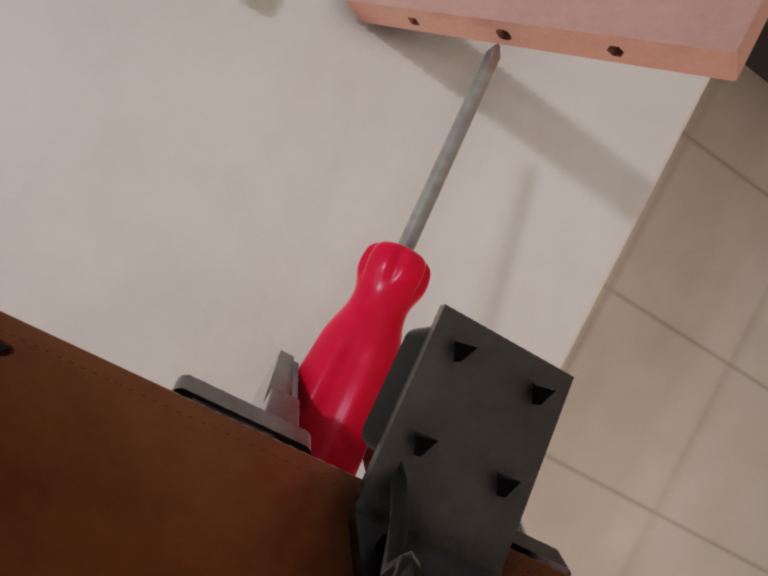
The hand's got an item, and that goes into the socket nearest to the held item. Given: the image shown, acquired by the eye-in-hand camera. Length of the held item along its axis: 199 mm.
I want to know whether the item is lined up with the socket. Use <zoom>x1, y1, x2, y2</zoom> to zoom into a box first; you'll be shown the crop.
<zoom>420, 0, 560, 140</zoom>
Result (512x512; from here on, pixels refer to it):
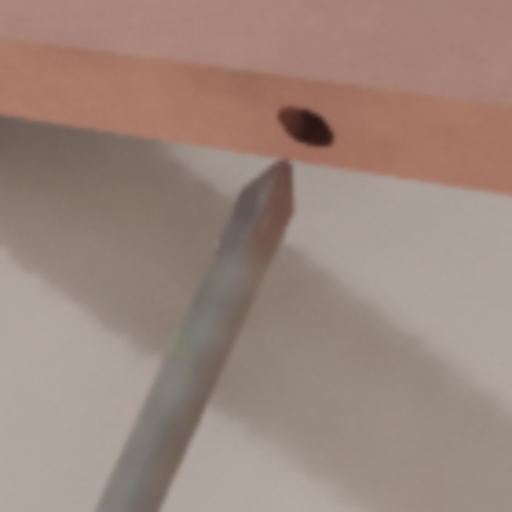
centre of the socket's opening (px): (305, 126)
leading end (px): (285, 163)
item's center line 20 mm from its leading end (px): (216, 312)
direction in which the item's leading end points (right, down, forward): [0.40, -0.87, 0.30]
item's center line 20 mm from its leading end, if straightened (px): (195, 332)
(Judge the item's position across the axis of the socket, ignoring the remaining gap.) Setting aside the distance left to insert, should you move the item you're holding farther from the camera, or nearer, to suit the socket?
Farther
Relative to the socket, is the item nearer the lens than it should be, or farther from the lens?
Nearer
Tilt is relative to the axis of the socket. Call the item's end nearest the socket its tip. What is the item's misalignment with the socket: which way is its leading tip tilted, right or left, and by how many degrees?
Left, 3 degrees
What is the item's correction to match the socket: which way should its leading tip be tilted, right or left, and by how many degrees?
Right, 3 degrees
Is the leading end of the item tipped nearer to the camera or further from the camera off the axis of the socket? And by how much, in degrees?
15° further
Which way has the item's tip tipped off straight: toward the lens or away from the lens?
Away from the lens, by 15°.
